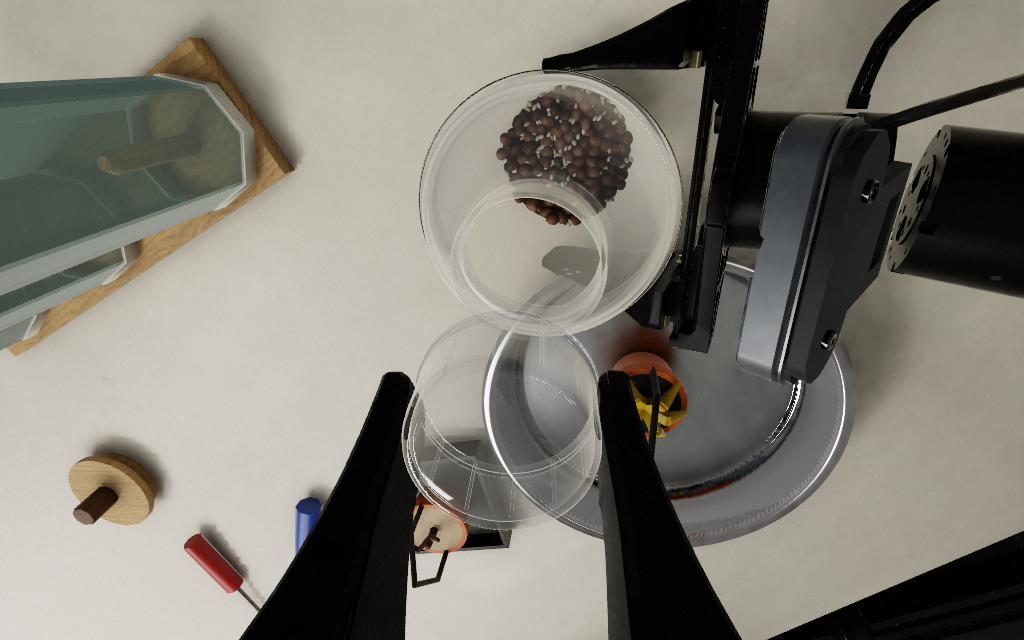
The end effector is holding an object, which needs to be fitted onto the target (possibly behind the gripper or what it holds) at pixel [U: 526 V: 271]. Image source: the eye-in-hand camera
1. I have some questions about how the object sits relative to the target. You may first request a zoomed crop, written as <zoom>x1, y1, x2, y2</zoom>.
<zoom>290, 130, 740, 580</zoom>
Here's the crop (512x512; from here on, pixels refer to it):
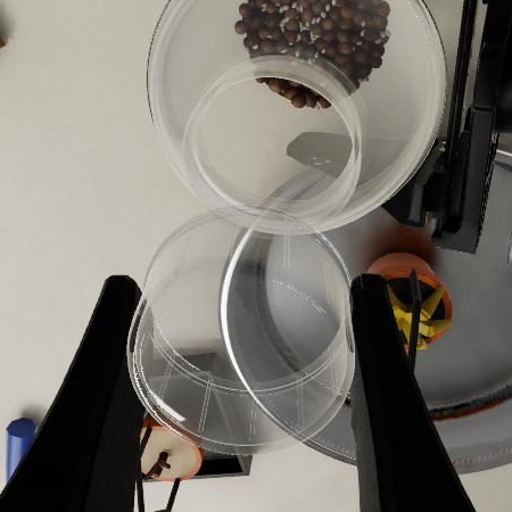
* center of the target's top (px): (269, 161)
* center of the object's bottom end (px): (247, 301)
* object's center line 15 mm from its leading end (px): (242, 338)
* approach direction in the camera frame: [0.15, -0.44, 0.89]
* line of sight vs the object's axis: 29.8°
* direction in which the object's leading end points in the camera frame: [0.06, -0.37, 0.93]
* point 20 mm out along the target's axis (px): (257, 197)
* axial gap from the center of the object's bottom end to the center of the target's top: 0.016 m
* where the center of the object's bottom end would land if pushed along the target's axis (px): (257, 265)
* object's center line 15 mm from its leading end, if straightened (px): (236, 343)
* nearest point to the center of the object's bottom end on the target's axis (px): (260, 189)
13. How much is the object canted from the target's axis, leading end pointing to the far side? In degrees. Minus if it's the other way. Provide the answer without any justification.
6.1
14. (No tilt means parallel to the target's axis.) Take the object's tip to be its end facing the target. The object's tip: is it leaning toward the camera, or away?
away
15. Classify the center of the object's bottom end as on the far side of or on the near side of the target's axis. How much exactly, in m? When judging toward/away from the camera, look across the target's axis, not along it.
0.028 m to the far side
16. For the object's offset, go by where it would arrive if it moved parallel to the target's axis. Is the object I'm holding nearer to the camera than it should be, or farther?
It's farther than it should be.
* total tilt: 7.2°
